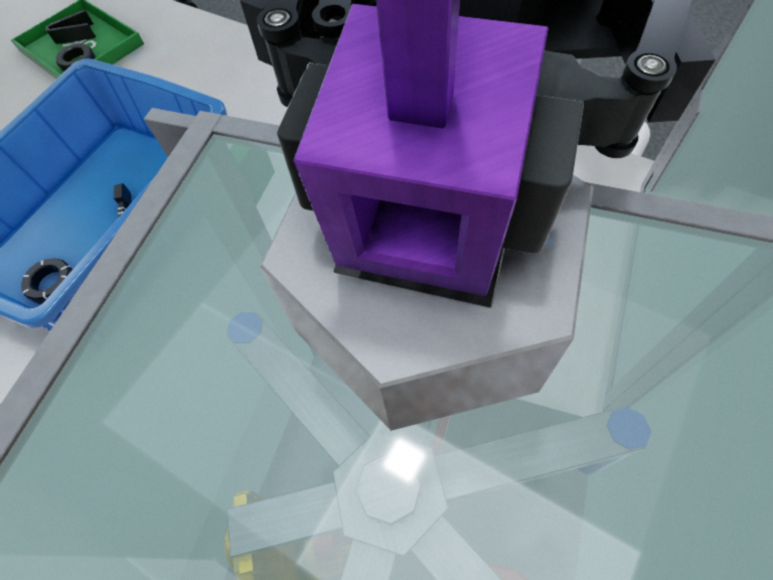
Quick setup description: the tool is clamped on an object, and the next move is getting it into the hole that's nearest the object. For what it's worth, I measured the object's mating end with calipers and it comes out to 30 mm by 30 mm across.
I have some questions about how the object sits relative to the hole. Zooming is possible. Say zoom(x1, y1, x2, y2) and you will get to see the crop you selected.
zoom(180, 0, 610, 430)
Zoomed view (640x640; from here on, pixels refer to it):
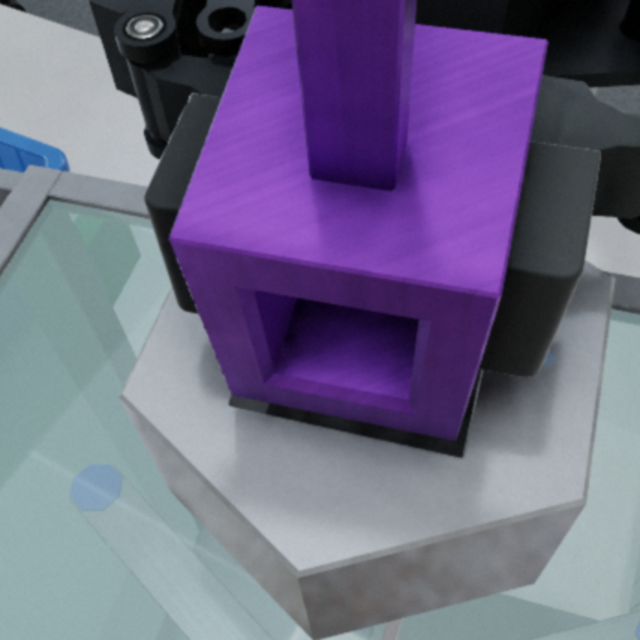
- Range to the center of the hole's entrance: 10.6 cm
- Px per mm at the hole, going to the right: 7.2
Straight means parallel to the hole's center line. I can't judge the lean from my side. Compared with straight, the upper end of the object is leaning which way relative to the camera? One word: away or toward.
toward
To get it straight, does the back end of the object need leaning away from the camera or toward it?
Away from the camera
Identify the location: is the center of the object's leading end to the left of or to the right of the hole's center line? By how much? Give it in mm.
0.8 mm left
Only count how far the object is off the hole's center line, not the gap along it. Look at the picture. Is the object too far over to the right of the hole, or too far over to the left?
left
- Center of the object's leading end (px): (365, 319)
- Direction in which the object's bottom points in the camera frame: [0.07, 0.37, 0.93]
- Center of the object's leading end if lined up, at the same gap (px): (371, 318)
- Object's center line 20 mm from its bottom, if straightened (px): (365, 210)
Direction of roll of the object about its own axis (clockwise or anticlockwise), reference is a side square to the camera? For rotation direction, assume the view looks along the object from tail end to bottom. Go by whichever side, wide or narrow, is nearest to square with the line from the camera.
Clockwise
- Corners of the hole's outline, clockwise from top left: (295, 232), (505, 268), (464, 458), (227, 405)
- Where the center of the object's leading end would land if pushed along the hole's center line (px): (365, 334)
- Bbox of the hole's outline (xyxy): [227, 232, 505, 458]
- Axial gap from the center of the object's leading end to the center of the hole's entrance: 3.6 mm
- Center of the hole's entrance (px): (371, 334)
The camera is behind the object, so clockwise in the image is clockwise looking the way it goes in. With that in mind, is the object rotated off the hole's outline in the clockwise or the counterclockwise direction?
It's rotated off in the counterclockwise direction.
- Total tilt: 7.0°
